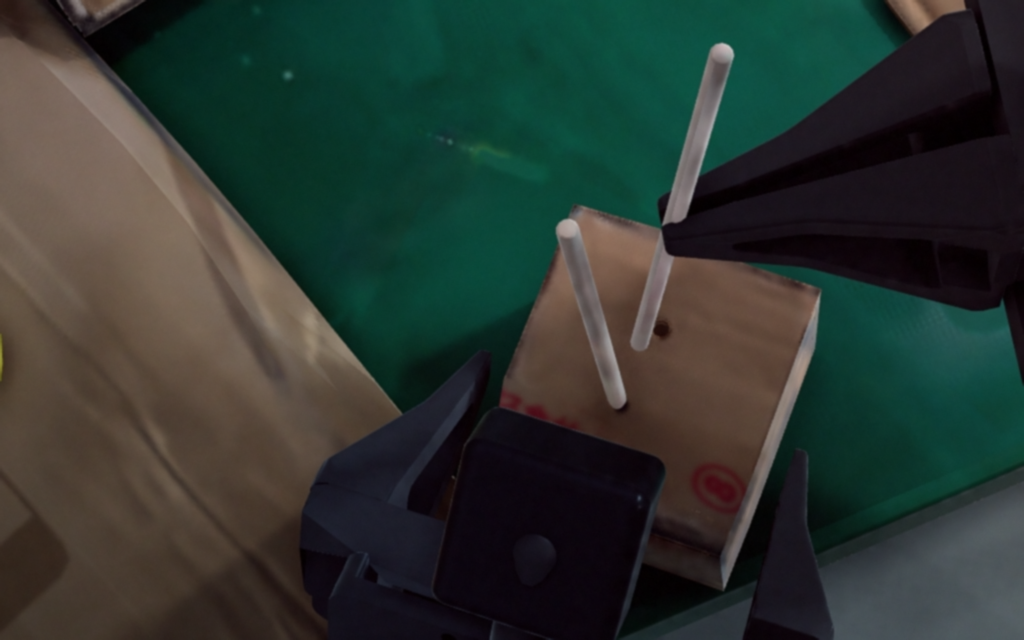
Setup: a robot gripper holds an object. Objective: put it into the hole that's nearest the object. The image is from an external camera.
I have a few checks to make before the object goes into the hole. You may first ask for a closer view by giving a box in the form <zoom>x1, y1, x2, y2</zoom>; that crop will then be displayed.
<zoom>600, 290, 720, 410</zoom>
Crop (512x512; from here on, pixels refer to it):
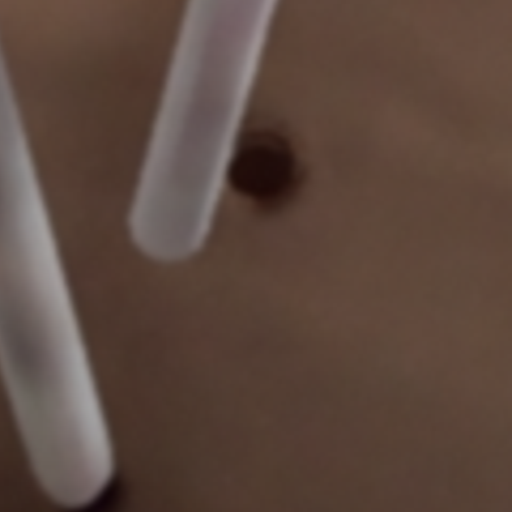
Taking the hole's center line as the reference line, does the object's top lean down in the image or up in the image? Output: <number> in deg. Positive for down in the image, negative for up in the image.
-0.9
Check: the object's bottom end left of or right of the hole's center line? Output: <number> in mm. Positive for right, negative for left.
-5.8
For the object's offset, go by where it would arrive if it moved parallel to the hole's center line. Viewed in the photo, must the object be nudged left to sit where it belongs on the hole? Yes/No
No
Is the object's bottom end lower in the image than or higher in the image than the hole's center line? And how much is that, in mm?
6.9 mm lower
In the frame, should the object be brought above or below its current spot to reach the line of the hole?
Above
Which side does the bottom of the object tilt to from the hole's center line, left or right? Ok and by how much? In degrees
4.9° left
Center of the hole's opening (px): [259, 164]
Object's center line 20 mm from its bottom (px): [193, 136]
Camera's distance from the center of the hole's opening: 63.5 cm
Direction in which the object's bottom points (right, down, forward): [-0.03, 0.28, 0.96]
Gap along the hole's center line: 11.2 mm
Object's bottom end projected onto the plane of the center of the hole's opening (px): [168, 273]
